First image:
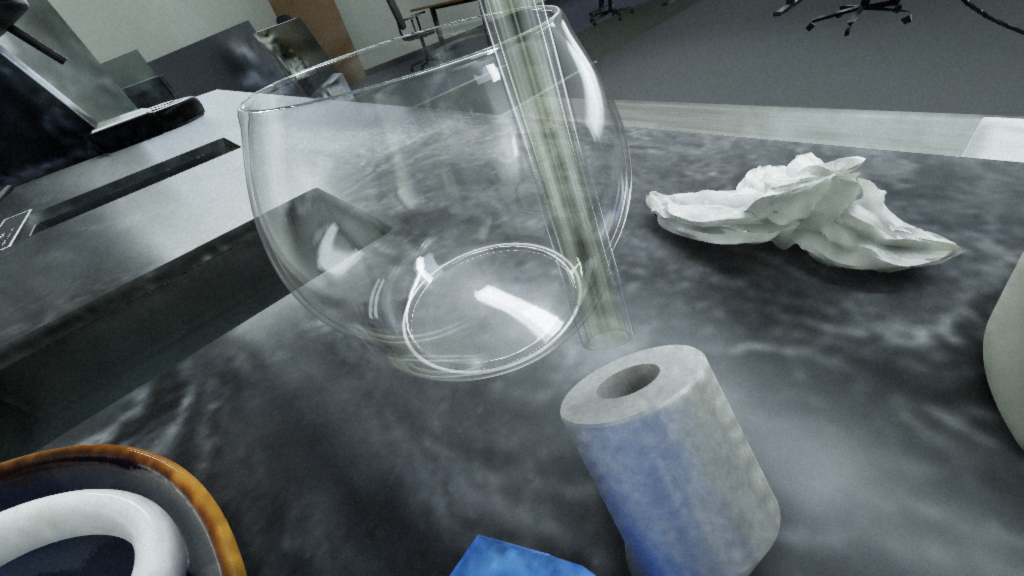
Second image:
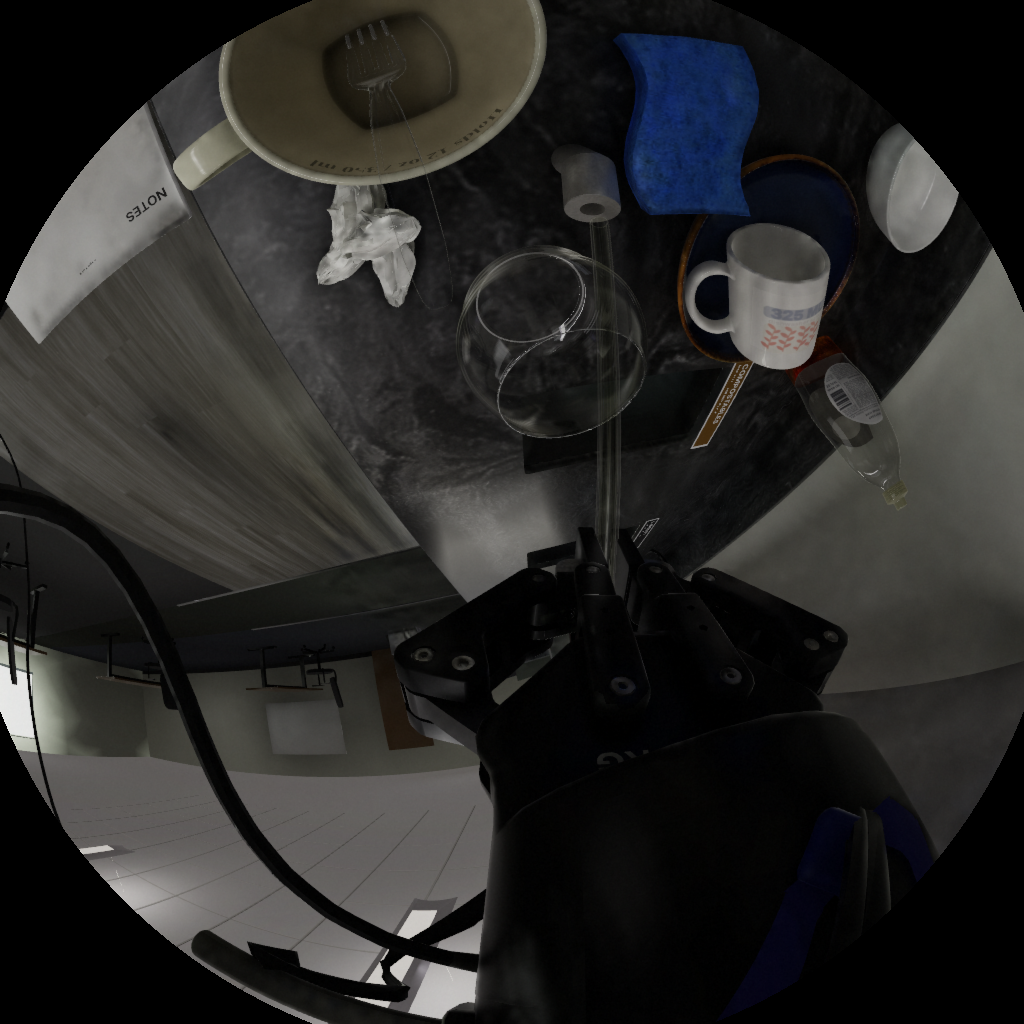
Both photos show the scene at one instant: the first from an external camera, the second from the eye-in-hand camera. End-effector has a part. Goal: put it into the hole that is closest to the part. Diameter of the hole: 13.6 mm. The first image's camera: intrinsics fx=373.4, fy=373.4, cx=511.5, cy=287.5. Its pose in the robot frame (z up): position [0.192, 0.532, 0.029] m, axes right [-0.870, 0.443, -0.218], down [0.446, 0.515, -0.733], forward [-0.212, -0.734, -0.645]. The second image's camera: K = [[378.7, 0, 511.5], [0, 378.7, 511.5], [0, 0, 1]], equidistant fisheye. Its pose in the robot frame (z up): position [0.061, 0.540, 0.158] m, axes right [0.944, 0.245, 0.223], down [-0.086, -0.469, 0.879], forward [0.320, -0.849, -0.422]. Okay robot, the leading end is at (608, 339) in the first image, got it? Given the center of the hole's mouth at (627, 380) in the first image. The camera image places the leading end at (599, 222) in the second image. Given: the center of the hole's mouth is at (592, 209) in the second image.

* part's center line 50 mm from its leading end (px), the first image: (530, 71)
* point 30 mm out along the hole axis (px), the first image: (561, 248)
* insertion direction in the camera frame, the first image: [0.45, 0.89, 0.02]
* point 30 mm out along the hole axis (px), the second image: (596, 255)
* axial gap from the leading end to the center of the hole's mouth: 10.1 mm
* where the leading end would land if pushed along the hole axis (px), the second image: (597, 207)
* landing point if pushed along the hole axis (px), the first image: (631, 386)

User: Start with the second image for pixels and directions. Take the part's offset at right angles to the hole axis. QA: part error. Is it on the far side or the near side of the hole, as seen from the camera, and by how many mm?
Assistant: Near side, 2.3 mm

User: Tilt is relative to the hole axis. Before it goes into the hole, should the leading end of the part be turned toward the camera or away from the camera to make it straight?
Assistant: toward

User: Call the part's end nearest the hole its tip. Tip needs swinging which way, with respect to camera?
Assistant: Toward the camera.

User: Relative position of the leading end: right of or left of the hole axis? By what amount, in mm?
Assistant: right, 2.8 mm

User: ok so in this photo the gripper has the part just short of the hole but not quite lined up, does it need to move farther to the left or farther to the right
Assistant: farther to the left
